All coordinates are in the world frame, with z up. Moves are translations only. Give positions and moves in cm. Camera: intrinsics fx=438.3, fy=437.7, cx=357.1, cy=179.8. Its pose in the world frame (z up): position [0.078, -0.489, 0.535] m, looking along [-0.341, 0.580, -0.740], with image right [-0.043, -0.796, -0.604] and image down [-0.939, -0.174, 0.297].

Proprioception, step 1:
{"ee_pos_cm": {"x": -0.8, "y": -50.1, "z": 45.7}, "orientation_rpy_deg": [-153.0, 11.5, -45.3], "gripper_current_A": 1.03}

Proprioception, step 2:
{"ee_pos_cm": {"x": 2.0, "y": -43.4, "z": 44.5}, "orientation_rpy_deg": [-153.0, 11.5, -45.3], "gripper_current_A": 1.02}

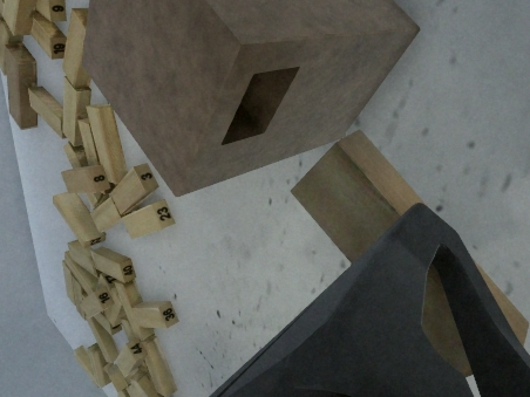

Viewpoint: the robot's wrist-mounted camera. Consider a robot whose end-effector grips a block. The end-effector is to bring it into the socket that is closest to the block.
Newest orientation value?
[-153.0, 11.5, -45.3]
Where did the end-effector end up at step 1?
{"x": -0.8, "y": -50.1, "z": 45.7}
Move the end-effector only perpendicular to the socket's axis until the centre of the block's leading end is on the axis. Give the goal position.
{"x": 2.5, "y": -43.8, "z": 45.8}
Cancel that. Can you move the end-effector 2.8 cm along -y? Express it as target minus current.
{"x": 0.0, "y": -2.8, "z": 0.0}
